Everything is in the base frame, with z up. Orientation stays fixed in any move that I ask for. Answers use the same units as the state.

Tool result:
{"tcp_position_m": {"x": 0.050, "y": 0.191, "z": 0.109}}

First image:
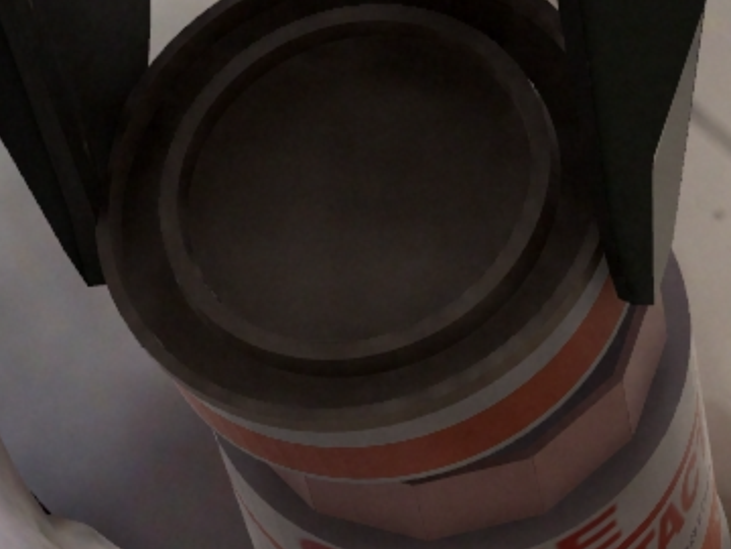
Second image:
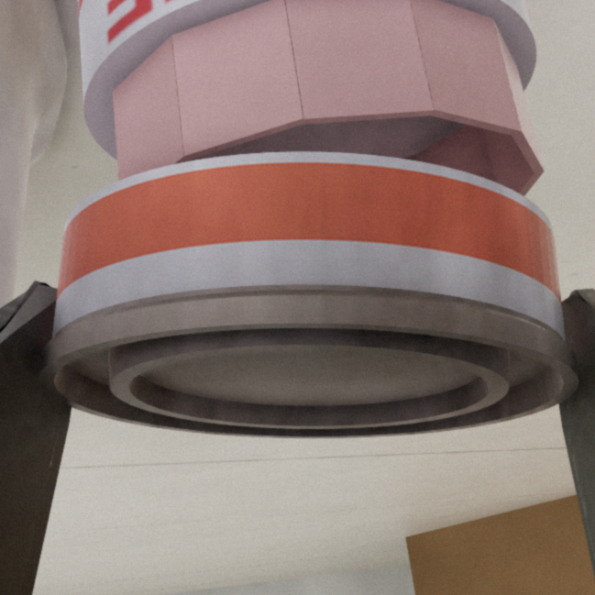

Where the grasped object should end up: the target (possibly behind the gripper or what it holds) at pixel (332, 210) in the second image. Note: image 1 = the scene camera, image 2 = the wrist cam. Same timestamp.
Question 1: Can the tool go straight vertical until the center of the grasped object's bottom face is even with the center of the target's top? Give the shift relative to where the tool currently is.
{"x": 0.000, "y": 0.000, "z": -0.006}
